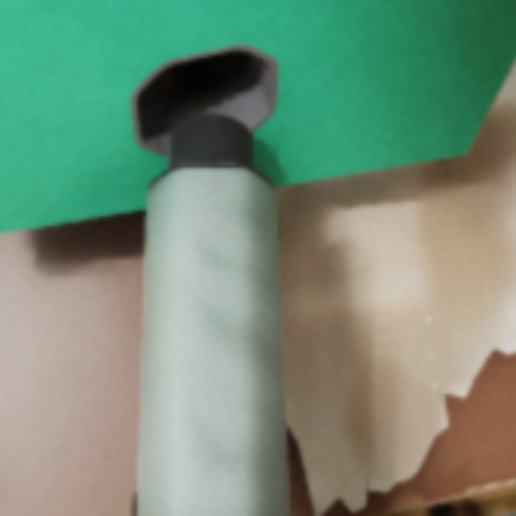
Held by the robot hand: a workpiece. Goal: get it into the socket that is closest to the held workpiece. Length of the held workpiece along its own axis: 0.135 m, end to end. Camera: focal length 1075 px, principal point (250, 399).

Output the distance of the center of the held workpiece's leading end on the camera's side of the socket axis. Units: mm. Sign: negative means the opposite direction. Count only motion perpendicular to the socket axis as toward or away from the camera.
-5.6
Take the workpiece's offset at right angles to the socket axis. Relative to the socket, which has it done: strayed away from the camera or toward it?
away
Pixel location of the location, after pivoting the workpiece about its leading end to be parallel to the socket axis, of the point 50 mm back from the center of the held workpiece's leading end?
(329, 473)
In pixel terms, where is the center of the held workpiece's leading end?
(211, 139)
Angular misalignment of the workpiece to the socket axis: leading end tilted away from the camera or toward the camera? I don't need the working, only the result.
Away
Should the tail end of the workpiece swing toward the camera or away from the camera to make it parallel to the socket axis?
Away
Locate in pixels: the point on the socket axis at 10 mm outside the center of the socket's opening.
(227, 165)
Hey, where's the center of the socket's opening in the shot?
(205, 104)
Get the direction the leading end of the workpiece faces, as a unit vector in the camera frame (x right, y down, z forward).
[-0.02, -0.87, 0.49]
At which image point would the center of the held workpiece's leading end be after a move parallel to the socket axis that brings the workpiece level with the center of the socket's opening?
(208, 131)
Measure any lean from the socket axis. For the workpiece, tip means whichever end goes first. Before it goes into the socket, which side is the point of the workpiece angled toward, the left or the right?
It's angled toward the right.
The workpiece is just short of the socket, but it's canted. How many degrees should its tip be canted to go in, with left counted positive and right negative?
+14.3°
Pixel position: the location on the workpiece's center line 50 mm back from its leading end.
(213, 474)
